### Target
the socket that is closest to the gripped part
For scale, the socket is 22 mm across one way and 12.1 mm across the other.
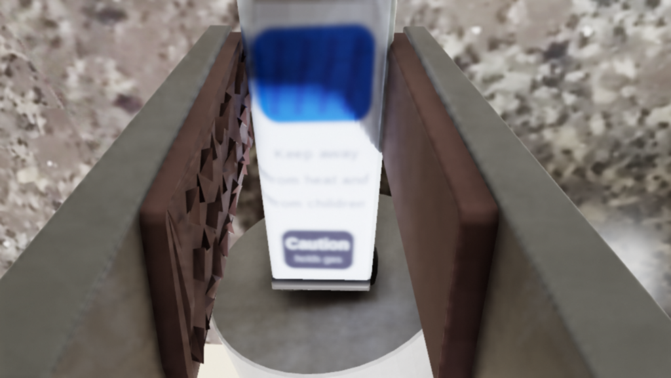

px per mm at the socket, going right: 4.6
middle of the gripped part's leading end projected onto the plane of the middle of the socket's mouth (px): (325, 285)
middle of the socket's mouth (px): (328, 268)

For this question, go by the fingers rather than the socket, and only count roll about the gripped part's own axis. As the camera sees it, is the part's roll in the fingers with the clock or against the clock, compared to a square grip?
with the clock

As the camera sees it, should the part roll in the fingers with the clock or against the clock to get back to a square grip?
against the clock
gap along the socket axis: 4.1 mm
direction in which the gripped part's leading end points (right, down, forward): [-0.03, 0.79, 0.62]
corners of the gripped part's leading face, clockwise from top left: (275, 253), (367, 255), (369, 292), (271, 291)

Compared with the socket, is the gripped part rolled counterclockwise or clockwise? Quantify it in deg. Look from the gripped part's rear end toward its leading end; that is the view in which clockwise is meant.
6° counterclockwise

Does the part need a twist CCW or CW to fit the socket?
It needs a 6° twist CW.

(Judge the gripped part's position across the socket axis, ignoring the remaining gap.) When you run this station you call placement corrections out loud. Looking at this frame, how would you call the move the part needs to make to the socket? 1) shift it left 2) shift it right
2
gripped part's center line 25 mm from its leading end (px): (322, 176)

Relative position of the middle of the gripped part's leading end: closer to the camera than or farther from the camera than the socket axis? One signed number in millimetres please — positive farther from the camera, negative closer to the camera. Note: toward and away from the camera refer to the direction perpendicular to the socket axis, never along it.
-4.8

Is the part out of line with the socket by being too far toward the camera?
Yes

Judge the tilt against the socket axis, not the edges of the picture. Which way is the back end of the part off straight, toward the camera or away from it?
Toward the camera, by 3°.

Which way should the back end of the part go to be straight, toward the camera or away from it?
Away from the camera, by 3°.
